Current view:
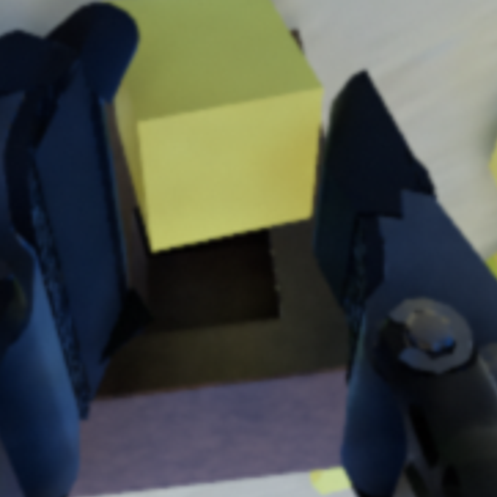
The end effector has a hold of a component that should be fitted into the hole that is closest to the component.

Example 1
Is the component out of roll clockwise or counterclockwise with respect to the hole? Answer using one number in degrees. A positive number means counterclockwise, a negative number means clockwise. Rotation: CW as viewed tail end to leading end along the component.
12
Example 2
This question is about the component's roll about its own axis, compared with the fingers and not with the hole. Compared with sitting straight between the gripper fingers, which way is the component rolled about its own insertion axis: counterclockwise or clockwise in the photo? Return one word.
counterclockwise
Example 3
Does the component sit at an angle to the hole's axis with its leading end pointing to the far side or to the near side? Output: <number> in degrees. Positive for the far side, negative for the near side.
2
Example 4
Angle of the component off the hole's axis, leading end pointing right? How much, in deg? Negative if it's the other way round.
-7
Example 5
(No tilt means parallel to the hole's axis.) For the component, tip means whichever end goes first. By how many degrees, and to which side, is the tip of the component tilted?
7° to the left
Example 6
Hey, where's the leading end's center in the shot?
(208, 168)
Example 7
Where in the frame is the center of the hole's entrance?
(201, 258)
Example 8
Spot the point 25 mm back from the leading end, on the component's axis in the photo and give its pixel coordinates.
(205, 57)
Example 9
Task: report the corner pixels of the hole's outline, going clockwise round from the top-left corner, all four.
(132, 208), (263, 190), (282, 317), (129, 337)
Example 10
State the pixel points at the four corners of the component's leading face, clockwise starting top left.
(117, 126), (254, 100), (311, 217), (152, 252)
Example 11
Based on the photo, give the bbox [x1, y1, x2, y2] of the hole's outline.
[129, 190, 282, 337]
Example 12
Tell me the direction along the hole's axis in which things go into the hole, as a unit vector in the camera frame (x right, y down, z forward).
[0.14, 0.75, 0.65]
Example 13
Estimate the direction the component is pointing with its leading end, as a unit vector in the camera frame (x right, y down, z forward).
[0.02, 0.74, 0.67]
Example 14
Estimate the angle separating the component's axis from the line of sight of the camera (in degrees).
45 degrees
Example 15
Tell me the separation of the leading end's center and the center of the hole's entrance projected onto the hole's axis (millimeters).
24.2 mm
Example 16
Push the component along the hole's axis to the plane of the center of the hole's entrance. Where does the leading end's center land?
(224, 254)
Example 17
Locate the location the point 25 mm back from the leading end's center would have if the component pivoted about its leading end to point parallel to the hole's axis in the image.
(187, 57)
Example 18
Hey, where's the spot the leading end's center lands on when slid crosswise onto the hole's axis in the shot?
(182, 173)
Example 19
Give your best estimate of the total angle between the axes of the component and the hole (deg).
7 degrees
